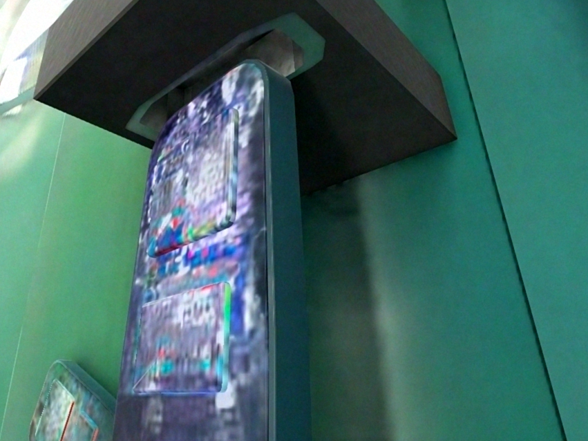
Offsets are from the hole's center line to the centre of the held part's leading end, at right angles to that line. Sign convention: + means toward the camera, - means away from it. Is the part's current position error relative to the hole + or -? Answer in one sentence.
The error is +.
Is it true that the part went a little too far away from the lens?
No
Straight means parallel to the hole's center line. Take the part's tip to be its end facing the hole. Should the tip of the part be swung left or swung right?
It should be swung left.
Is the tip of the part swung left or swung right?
It's swung right.
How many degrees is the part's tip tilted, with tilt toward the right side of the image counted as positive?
2°
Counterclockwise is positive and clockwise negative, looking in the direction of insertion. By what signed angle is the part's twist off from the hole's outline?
+6°
